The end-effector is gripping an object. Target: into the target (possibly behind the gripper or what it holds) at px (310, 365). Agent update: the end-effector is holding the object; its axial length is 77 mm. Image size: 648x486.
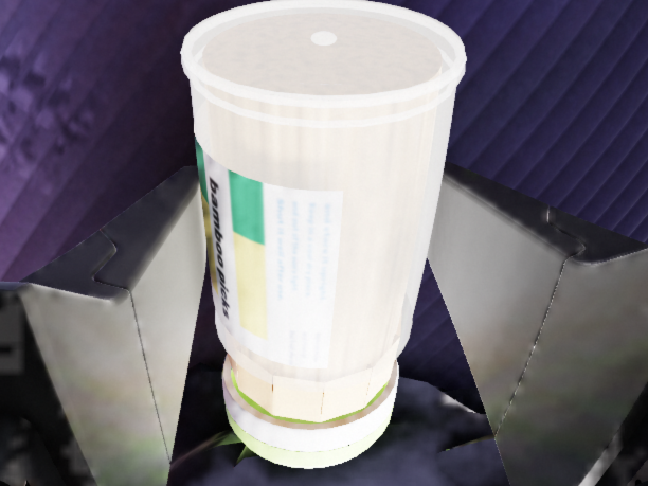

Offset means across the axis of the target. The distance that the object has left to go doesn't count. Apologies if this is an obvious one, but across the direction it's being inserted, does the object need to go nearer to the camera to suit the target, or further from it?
further
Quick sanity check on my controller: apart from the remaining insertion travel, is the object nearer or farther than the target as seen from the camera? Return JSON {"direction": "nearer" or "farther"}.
{"direction": "nearer"}
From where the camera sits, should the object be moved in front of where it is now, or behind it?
behind
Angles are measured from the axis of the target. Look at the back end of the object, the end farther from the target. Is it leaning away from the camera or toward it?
Toward it
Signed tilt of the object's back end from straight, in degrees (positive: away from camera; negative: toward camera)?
-12°
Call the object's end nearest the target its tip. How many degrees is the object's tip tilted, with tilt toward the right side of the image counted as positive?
-2°
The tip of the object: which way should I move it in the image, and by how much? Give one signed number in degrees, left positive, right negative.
-2°
